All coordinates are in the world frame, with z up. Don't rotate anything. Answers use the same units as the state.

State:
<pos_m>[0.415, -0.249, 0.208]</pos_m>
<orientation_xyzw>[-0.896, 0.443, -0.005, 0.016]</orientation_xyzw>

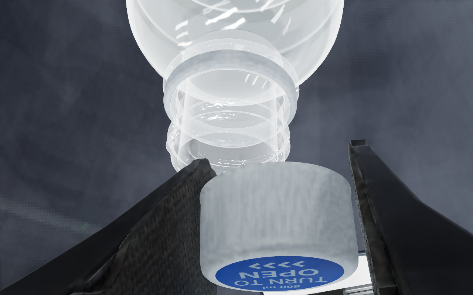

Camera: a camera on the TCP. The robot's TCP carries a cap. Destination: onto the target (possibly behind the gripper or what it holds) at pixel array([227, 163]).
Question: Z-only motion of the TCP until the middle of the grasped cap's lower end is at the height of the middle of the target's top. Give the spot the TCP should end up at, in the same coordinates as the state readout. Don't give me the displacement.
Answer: [0.415, -0.249, 0.200]
